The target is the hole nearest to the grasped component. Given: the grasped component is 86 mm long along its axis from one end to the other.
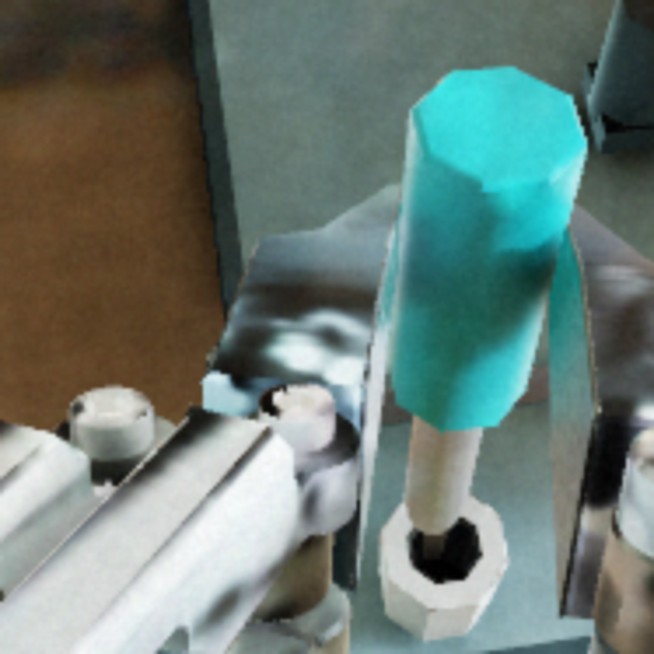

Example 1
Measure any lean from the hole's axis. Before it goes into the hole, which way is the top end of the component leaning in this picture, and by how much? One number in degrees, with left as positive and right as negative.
-2°
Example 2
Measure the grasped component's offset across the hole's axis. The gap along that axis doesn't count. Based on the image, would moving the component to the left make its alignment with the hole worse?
Yes
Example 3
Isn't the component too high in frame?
No
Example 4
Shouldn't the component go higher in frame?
Yes
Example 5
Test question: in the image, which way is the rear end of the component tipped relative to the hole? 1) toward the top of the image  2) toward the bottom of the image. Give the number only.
1
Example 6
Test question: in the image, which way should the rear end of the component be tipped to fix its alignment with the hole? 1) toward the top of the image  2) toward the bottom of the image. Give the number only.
2
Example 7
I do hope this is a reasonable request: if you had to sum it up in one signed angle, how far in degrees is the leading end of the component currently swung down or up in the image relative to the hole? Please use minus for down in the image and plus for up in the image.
-14°
